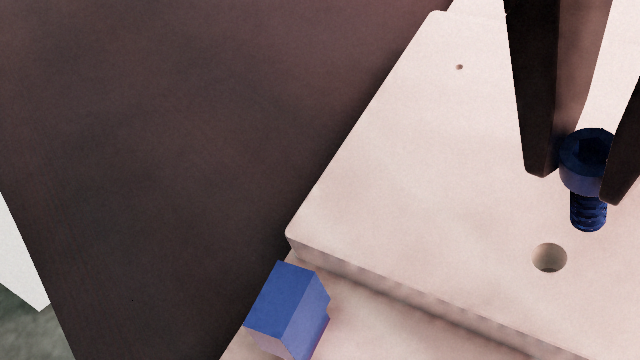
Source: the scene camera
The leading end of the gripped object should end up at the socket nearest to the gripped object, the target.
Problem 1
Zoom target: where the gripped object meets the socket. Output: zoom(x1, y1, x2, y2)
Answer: zoom(430, 90, 640, 300)
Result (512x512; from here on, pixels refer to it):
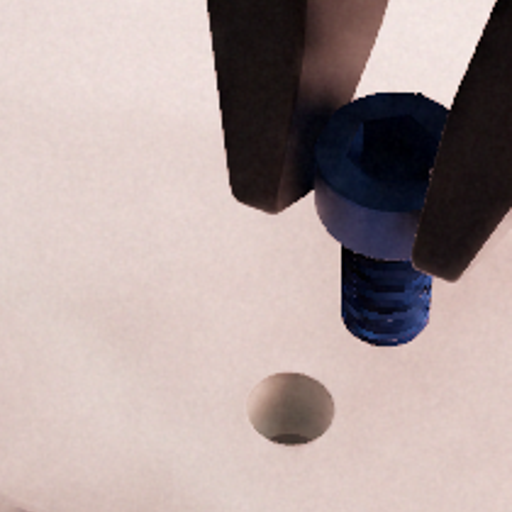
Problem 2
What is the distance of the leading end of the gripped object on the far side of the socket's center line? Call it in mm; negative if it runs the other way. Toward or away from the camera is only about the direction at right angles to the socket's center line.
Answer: -0.6
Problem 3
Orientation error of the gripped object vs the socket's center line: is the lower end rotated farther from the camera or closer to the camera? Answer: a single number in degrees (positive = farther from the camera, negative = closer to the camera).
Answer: 3
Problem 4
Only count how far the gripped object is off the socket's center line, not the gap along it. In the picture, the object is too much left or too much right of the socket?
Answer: Too much right
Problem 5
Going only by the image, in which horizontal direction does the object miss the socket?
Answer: Rightward
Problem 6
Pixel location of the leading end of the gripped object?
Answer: x=384, y=313
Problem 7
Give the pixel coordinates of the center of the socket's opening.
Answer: x=289, y=407
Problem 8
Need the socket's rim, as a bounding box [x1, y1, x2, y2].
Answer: [247, 372, 332, 443]
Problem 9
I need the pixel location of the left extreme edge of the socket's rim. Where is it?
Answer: x=246, y=405
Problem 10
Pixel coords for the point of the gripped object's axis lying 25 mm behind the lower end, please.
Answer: x=394, y=169
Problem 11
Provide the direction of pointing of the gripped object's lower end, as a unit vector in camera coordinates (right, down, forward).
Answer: [0.27, 0.54, 0.79]
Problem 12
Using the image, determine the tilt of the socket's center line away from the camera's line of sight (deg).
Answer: 30°
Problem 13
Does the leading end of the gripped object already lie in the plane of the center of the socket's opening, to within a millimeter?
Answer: no
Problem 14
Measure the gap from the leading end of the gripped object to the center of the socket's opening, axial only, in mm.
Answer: 20.7 mm
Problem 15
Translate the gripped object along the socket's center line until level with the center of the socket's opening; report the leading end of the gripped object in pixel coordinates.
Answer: x=377, y=417
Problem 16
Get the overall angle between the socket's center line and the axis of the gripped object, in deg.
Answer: 3°
